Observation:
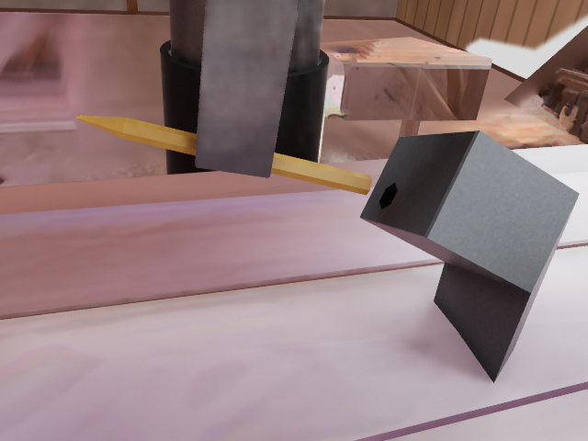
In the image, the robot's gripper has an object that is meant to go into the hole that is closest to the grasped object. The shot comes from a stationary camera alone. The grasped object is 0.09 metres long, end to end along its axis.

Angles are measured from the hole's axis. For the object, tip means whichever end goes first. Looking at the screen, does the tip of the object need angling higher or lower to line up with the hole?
Lower
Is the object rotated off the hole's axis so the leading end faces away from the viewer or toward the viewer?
toward
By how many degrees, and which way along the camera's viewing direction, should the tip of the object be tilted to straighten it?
6° away from the camera
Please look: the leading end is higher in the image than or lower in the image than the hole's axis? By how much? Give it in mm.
0.0 mm
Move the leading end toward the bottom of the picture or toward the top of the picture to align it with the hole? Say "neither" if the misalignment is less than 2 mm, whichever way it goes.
neither
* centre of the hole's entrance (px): (388, 196)
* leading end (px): (368, 185)
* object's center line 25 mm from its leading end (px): (292, 167)
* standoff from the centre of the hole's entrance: 7.4 mm
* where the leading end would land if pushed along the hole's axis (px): (387, 195)
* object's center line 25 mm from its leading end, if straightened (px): (301, 148)
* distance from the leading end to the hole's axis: 0.5 mm
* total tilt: 16°
